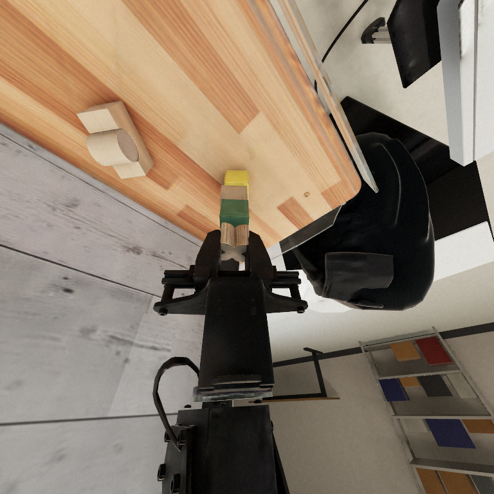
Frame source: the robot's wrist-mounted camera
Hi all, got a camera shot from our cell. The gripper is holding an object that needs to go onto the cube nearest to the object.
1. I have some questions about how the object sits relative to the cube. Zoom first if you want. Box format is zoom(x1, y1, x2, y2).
zoom(180, 170, 280, 270)
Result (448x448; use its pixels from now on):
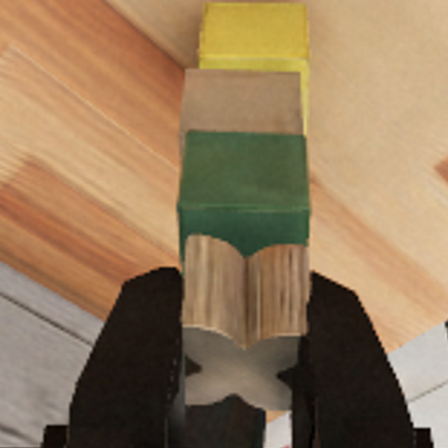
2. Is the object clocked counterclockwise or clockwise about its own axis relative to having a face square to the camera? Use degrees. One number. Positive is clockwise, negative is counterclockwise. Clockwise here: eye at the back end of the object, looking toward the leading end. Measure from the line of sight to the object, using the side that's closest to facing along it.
+5
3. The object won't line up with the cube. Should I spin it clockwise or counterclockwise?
Spin it 6° counterclockwise.
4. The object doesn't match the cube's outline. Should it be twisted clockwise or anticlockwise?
anticlockwise
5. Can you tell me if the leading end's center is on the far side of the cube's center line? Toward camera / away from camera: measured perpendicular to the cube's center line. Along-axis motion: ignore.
No
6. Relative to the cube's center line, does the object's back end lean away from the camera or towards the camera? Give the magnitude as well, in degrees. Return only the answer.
Away, 1°
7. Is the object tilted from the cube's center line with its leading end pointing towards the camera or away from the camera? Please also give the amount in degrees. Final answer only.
Towards, 1°
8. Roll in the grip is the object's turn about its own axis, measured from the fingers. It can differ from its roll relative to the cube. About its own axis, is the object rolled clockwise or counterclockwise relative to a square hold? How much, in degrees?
Clockwise, 4°
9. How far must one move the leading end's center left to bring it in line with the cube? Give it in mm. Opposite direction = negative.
-0.3
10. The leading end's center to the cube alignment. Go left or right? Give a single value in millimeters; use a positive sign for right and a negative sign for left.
+0.3
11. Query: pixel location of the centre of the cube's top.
[243, 258]
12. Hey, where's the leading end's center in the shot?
[241, 281]
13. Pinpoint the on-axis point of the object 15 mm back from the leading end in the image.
[240, 335]
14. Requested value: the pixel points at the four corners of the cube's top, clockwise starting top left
[175, 205], [312, 209], [303, 304], [182, 301]
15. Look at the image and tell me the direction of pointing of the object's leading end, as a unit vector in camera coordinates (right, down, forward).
[-0.03, -0.76, 0.65]
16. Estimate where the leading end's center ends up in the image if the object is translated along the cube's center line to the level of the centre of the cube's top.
[242, 239]
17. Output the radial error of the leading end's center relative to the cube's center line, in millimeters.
5.6 mm
